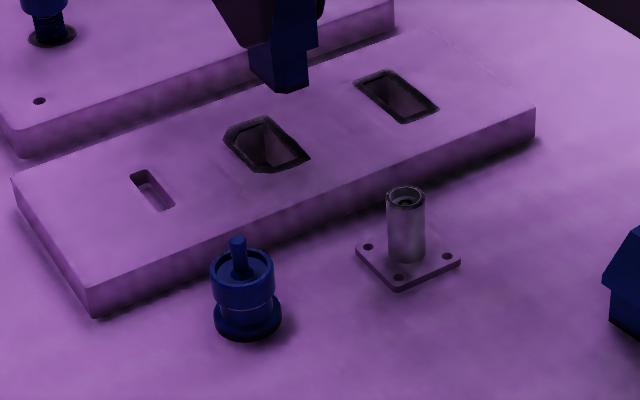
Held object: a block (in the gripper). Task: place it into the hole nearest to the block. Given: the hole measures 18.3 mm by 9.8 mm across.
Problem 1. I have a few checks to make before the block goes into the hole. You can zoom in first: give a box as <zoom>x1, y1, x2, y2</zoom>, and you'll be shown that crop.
<zoom>160, 0, 390, 230</zoom>
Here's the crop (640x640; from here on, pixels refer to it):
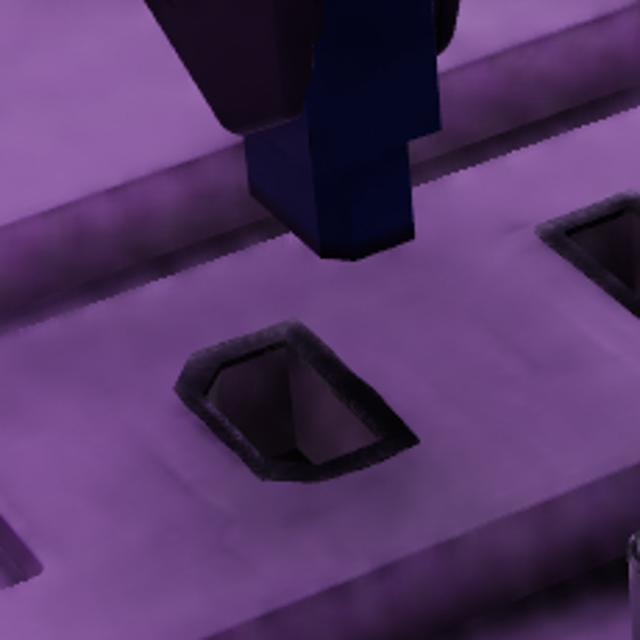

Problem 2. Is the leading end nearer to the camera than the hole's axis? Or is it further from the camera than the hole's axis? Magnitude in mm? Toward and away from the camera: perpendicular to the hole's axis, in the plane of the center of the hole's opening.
further, 5.3 mm

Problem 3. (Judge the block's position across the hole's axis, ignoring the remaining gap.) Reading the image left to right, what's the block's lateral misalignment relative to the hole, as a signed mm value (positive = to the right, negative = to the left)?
+5.3 mm

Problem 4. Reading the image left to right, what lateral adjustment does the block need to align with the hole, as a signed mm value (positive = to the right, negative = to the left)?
-5.3 mm

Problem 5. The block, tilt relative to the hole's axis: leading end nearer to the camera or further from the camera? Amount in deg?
0°

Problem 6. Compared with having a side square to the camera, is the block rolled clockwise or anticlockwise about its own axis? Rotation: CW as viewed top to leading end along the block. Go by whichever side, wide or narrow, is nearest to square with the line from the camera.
anticlockwise

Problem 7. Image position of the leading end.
(325, 211)

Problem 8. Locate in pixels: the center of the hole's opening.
(284, 406)

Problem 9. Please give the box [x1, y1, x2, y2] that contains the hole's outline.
[203, 341, 378, 463]

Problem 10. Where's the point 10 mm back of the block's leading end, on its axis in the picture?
(315, 106)

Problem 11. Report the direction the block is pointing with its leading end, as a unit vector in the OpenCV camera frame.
[0.06, 0.80, 0.60]

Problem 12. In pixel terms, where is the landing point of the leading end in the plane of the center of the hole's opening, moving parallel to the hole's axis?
(342, 364)

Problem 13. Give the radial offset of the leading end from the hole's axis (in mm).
7.5 mm
